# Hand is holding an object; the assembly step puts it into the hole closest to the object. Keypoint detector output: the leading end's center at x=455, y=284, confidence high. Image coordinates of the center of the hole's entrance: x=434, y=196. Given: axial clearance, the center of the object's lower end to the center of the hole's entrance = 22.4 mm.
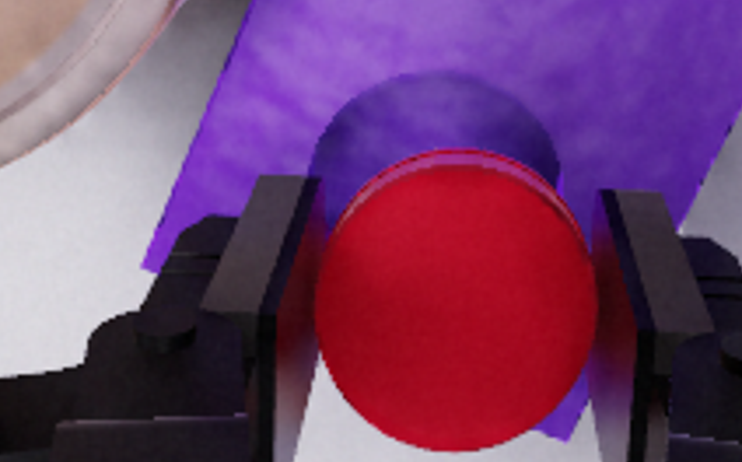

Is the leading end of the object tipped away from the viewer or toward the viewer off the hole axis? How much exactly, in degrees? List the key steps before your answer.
Leading end at x=455, y=284
10 mm back along its center line: x=455, y=302
If it were straight, that would be at x=454, y=325
The difference has a component of 21.2 px toward the viewer
At about 8.81 px/mm, that's 21.2 / 8.81 = 2.4 mm
Its tail end leans asin(2.4 / 10) = 14° that way, so its leading end points away from the viewer
=> 14° away

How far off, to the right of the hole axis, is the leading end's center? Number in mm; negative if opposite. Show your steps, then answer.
Leading end at x=455, y=284, hole at x=434, y=196
Gap along the axis ≈ 22.4 mm
Pushed straight in, it lands at x=458, y=209
Its miss has a component of 25.7 px to the right
Scale that way ≈ 7.92 px/mm
Offset = 25.7 / 7.92 = 3.2 mm
=> +3.2

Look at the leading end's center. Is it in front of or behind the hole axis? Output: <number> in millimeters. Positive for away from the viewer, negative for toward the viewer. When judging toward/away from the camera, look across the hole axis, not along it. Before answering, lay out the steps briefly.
Leading end at x=455, y=284, hole at x=434, y=196
Gap along the axis ≈ 22.4 mm
Pushed straight in, it lands at x=458, y=209
Its miss has a component of 11.4 px away from the viewer
Scale that way ≈ 7.43 px/mm
Offset = 11.4 / 7.43 = 1.5 mm
=> +1.5
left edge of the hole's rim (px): x=302, y=187
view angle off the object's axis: 11°
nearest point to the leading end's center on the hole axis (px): x=427, y=269
